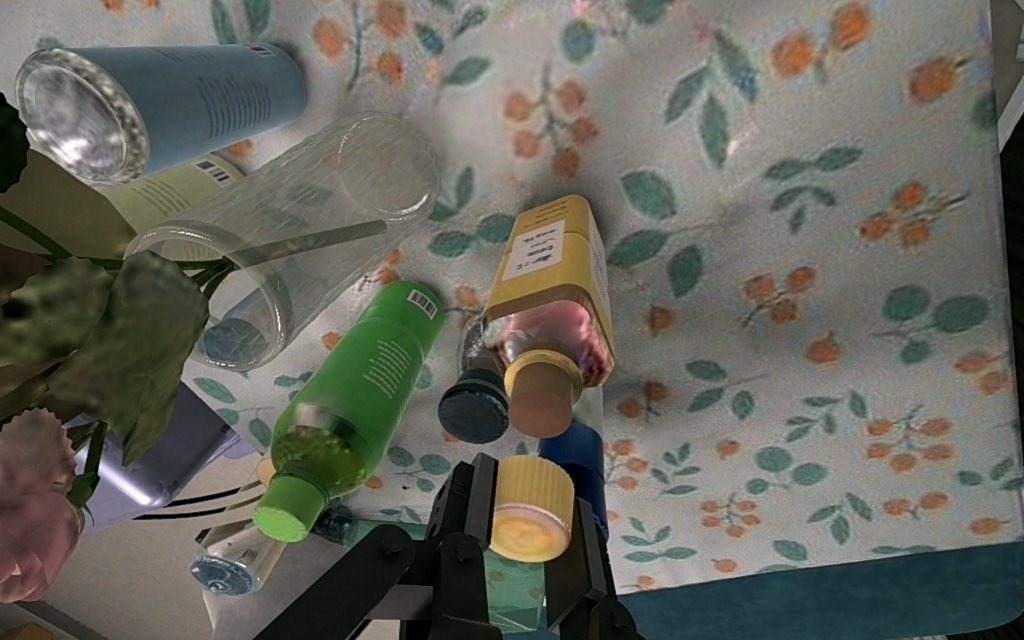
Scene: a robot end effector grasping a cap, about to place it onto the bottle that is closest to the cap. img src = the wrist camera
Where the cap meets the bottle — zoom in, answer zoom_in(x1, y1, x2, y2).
zoom_in(400, 370, 630, 600)
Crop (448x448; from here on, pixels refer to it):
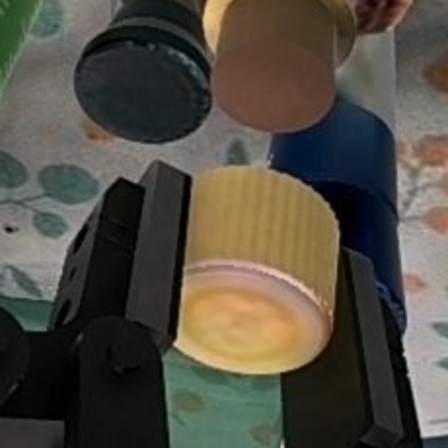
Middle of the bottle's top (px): (272, 87)
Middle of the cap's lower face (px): (253, 224)
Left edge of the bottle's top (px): (209, 78)
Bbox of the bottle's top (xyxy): [209, 39, 335, 132]
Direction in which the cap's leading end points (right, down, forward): [0.16, -0.53, 0.83]
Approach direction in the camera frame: [0.14, -0.53, 0.84]
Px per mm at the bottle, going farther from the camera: 3.6
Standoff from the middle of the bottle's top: 31.7 mm
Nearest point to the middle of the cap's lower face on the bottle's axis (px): (256, 212)
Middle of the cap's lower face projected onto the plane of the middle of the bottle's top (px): (268, 99)
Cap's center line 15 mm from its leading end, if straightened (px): (243, 298)

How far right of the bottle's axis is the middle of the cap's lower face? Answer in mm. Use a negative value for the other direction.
-0.4

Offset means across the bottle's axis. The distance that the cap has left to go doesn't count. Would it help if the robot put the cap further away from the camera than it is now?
No

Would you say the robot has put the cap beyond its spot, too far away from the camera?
Yes
